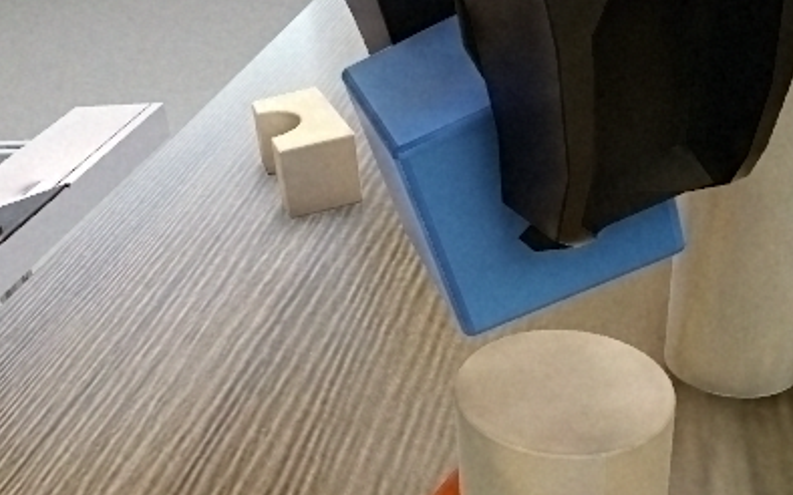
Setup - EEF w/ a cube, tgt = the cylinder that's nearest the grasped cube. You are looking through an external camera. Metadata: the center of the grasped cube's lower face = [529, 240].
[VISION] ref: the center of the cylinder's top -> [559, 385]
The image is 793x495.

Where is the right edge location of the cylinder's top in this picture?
[676, 389]
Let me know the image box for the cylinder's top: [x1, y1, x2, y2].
[453, 327, 676, 454]
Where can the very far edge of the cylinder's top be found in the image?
[557, 327]
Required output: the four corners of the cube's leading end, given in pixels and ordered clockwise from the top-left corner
[403, 231], [582, 153], [692, 252], [467, 343]
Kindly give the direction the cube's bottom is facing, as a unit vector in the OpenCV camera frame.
[0.44, 0.76, 0.47]
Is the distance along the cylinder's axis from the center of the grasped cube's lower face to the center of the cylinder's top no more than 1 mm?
no
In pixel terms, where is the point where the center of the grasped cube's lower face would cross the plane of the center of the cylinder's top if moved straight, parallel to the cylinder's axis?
[532, 365]
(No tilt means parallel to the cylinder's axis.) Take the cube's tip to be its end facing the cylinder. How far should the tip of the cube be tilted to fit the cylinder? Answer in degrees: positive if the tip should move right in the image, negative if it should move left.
-13°
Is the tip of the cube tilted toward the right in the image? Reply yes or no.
yes
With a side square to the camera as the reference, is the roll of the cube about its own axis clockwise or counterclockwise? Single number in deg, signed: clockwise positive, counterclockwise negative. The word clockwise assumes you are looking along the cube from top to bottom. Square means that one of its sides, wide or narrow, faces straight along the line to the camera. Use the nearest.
-12
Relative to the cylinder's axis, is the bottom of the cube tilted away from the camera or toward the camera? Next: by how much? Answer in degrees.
8 degrees away
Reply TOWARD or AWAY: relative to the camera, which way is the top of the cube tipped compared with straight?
TOWARD
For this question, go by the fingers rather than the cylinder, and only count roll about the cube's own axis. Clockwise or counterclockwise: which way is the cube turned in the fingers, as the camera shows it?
clockwise
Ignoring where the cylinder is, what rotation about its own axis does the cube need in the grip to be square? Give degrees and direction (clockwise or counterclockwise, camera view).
9° counterclockwise
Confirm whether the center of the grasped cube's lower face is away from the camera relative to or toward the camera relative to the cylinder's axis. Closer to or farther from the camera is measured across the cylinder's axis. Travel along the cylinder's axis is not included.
away
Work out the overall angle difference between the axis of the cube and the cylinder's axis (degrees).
15
